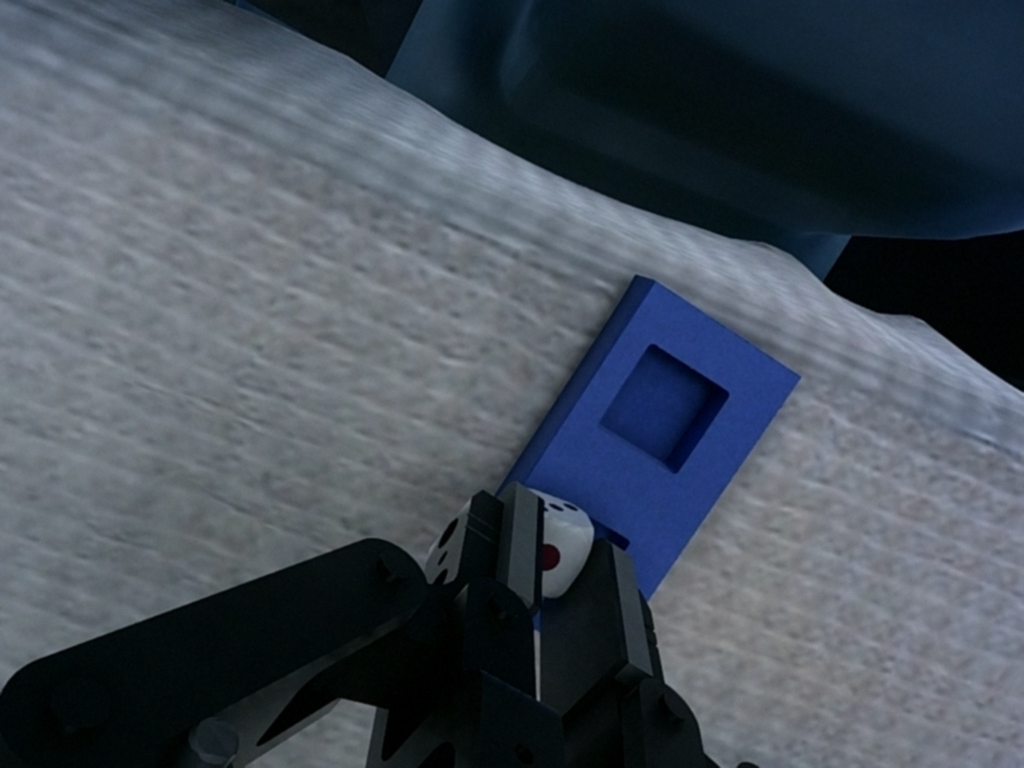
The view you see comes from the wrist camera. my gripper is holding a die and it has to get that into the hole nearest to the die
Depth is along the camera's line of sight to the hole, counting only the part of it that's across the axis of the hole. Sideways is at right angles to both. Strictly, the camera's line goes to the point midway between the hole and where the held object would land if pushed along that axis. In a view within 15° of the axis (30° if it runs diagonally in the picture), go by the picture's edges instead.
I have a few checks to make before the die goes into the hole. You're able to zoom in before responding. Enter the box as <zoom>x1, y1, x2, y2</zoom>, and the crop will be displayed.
<zoom>340, 390, 700, 750</zoom>
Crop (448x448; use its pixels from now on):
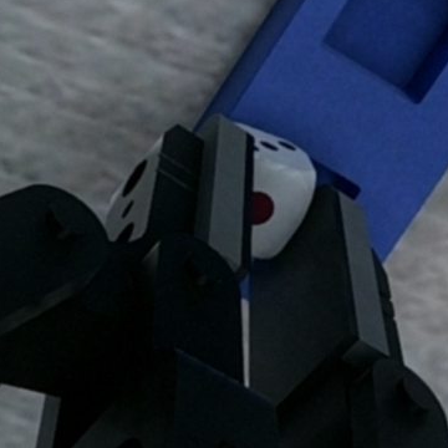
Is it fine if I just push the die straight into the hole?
No. Twist the die 10° clockwise, as seen from its back end. Move the die 3.4 mm to the right and 10.3 mm further from the camera. Then guide it straight in.
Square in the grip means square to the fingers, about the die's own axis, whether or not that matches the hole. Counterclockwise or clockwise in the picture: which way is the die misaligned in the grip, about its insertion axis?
counterclockwise
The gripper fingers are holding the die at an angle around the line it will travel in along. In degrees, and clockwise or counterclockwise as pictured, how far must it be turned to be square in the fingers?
13 degrees, clockwise
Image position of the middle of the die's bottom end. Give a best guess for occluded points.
(244, 171)
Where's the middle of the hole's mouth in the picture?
(280, 209)
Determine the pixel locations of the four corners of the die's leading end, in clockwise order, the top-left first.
(219, 114), (304, 145), (268, 226), (184, 197)
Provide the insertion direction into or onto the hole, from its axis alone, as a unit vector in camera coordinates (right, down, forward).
[-0.10, -0.20, 0.97]
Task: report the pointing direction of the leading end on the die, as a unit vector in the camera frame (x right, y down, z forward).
[-0.09, -0.20, 0.98]
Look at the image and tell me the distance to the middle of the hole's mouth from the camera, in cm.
19.2 cm
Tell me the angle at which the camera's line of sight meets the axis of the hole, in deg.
25°
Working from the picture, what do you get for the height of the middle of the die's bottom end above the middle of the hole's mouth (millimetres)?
2.8 mm
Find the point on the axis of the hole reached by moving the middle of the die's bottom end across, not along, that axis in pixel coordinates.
(282, 215)
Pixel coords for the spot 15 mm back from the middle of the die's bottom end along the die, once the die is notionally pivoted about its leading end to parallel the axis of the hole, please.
(257, 205)
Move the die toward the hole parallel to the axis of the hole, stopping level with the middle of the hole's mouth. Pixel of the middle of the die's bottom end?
(242, 165)
